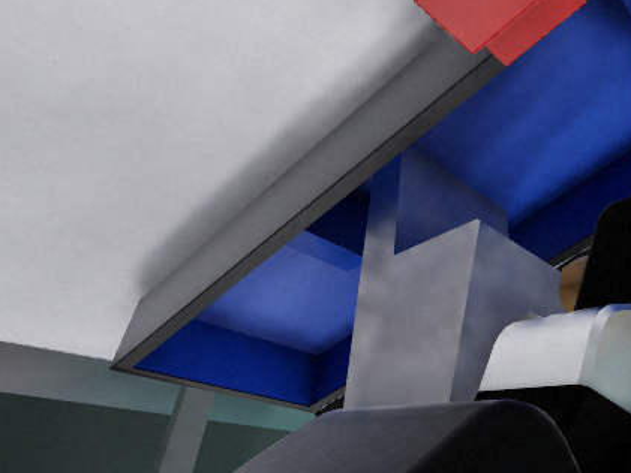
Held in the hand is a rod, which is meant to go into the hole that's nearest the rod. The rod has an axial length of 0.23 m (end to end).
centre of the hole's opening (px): (536, 347)
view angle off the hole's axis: 51°
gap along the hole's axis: 12.7 mm
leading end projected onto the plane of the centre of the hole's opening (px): (527, 309)

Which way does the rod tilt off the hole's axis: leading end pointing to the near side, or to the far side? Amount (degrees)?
far side, 8°

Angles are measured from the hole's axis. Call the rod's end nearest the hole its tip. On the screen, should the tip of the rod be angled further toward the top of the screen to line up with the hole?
No
